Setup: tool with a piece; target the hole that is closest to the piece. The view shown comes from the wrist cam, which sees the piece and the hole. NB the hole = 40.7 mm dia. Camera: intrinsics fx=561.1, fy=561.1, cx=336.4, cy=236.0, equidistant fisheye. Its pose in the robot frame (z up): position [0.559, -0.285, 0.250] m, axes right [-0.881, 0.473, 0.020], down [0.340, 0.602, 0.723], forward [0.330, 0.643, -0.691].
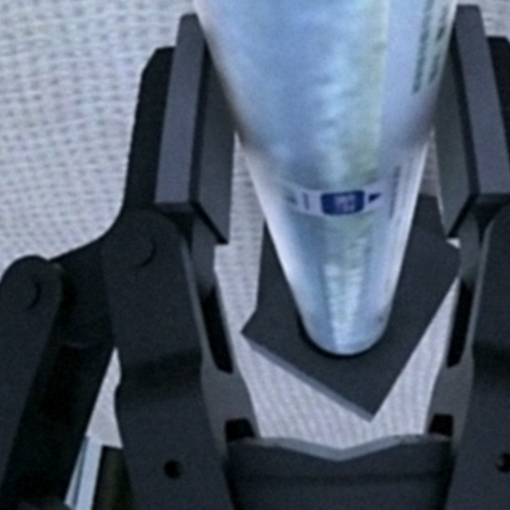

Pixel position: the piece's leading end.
x=345, y=312
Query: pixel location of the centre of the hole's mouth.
x=340, y=315
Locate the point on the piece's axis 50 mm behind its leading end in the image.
x=343, y=276
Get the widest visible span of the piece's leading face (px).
86 px
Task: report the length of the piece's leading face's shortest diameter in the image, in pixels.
82 px
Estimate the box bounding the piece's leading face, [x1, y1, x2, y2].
[302, 272, 388, 354]
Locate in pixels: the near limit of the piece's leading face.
x=344, y=354
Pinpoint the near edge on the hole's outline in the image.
x=339, y=359
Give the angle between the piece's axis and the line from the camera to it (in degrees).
15 deg
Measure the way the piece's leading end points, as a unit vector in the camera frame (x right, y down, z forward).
[0.03, 0.38, 0.92]
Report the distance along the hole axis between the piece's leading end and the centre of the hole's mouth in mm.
Can't tell exactly at this size: probably 0 to 8 mm. A closer look would settle it.
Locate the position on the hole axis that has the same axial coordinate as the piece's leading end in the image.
x=340, y=312
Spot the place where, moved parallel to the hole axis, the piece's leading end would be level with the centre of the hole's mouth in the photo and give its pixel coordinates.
x=345, y=314
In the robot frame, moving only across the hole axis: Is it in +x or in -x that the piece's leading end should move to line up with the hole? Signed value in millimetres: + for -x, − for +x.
-2.0
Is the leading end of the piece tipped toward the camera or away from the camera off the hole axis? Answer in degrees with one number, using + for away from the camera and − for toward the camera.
1
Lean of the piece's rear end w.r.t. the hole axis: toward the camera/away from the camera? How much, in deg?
Toward, 1 deg
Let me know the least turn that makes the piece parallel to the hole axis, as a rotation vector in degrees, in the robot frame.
[0, -1, -1]
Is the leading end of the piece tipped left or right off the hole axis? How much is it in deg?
Right, 1 deg
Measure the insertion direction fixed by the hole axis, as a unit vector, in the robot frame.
[0.43, 0.83, -0.35]
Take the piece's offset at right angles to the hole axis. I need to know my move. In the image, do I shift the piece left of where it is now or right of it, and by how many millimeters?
Left of it, 2.2 mm
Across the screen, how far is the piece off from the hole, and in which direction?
2.2 mm to the right
